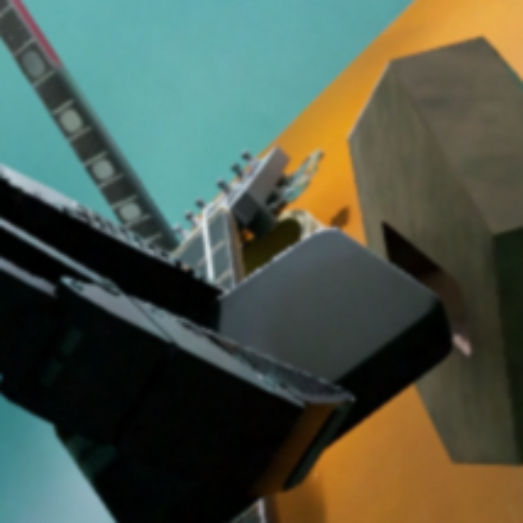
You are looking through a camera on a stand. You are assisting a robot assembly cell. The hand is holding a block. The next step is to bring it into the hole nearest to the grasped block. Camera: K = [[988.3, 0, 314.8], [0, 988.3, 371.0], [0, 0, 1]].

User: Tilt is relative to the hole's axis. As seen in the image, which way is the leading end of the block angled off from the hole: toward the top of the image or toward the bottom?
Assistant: top
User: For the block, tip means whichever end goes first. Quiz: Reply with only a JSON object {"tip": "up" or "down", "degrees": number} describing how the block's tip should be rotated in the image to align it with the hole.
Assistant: {"tip": "down", "degrees": 18}
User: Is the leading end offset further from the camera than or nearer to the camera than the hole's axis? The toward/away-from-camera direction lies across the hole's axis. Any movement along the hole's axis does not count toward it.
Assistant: Nearer
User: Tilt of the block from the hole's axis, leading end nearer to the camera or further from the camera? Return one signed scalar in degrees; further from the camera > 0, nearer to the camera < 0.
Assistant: 5
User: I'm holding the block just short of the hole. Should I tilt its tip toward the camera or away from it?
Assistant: Toward the camera.
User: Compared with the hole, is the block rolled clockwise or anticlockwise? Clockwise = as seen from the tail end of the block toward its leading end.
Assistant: Clockwise
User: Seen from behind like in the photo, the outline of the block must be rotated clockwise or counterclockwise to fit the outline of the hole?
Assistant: counterclockwise
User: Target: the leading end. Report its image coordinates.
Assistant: (394, 279)
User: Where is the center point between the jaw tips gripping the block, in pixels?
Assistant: (273, 384)
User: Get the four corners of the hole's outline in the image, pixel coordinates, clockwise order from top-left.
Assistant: (380, 217), (461, 284), (471, 359), (391, 282)
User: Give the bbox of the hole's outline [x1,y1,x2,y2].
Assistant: [380, 217, 471, 359]
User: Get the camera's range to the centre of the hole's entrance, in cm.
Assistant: 30.5 cm
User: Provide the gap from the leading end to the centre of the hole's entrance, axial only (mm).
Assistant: 10.5 mm
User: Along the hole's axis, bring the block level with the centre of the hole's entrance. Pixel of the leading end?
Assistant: (426, 269)
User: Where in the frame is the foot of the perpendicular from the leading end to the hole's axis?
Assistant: (390, 292)
